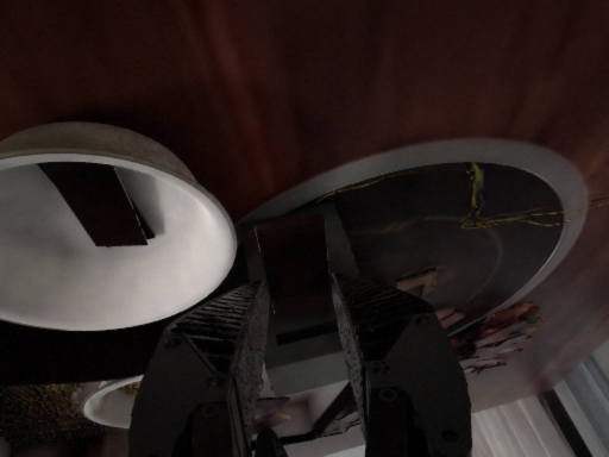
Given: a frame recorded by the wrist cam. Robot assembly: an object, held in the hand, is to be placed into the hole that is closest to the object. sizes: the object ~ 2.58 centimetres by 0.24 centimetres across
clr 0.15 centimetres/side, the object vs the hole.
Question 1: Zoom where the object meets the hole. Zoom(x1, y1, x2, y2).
zoom(200, 190, 410, 400)
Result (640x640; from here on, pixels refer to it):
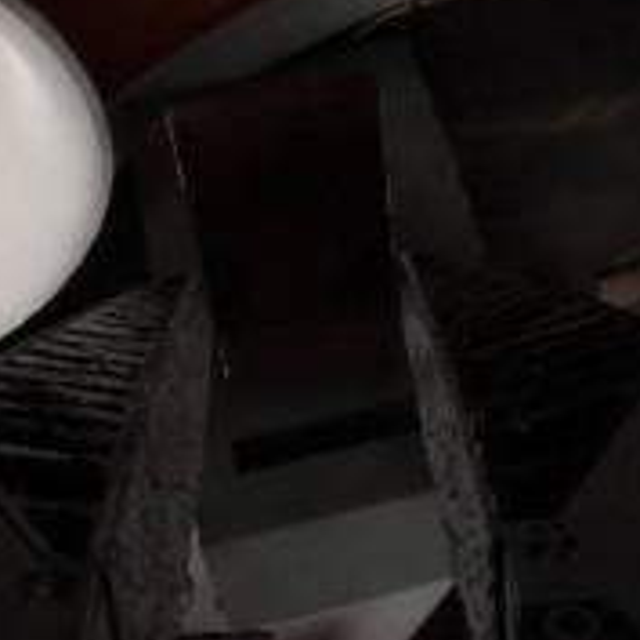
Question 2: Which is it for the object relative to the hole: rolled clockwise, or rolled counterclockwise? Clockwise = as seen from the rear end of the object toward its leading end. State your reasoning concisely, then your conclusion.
Across its leading end, its midline runs from (229, 384) to (400, 351)
Matched to the hole, that would run from (230, 387) to (399, 348)
So it's rolled about 3° clockwise
Answer: clockwise
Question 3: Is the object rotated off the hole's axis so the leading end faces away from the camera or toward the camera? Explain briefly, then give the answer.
If it were straight, the object would be seen about 27° from end-on
It's seen about 35° from end-on
Its rear end leans 35 - 27 = 8° away from the camera, so its leading end points toward the camera
Answer: toward
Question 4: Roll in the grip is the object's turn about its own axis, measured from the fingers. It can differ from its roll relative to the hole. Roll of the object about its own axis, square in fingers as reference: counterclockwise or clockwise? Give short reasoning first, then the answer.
Across its leading end, its midline runs from (229, 384) to (400, 351)
Square in the fingers, that would run from (228, 376) to (401, 359)
So it's rolled about 7° counterclockwise
Answer: counterclockwise
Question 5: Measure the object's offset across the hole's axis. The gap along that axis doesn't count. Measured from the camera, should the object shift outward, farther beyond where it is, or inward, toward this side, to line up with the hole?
Inward
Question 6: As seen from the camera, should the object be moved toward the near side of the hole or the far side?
near
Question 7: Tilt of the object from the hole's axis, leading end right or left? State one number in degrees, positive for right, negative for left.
1
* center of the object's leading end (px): (315, 367)
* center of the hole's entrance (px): (329, 434)
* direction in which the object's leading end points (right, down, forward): [0.08, 0.71, 0.70]
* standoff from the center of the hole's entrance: 2.7 mm
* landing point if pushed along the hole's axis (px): (316, 375)
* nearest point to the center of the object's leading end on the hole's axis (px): (328, 426)
